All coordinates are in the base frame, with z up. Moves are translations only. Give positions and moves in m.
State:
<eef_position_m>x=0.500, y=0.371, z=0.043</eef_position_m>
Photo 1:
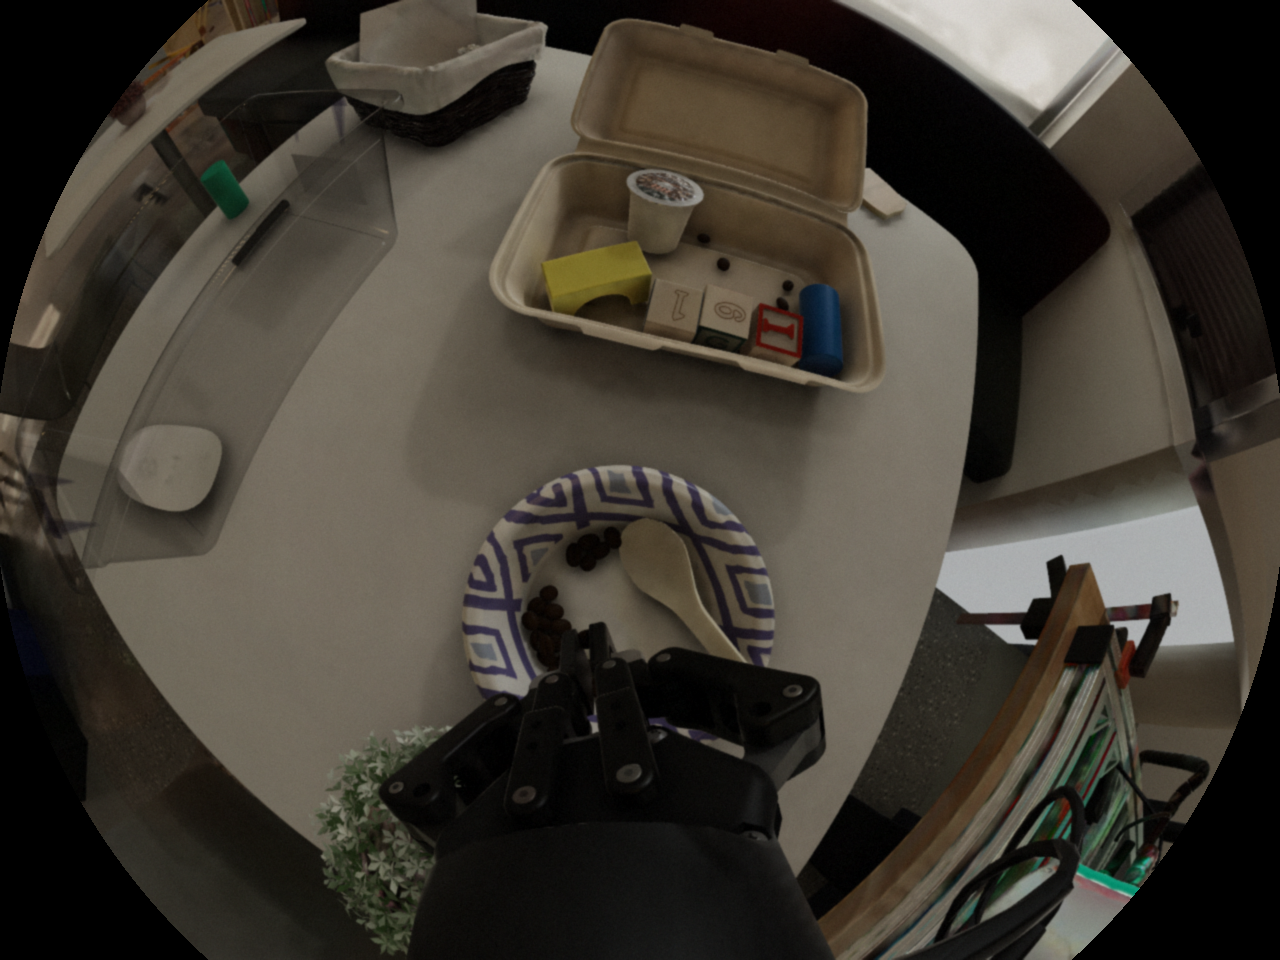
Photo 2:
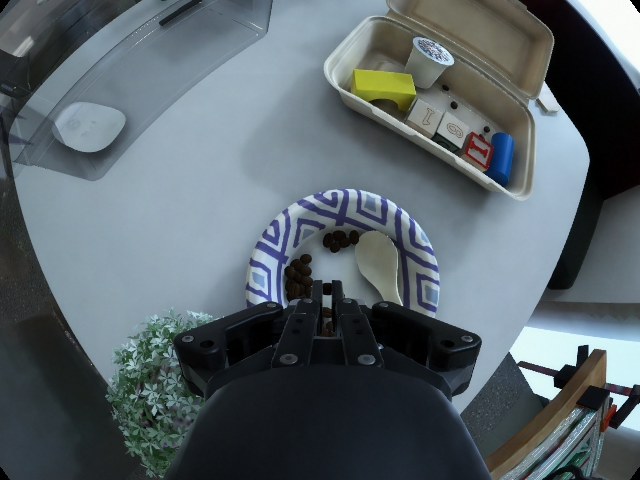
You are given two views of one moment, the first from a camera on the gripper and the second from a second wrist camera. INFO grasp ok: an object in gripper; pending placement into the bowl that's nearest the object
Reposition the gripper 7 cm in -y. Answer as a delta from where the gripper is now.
x=0.000, y=-0.070, z=0.000
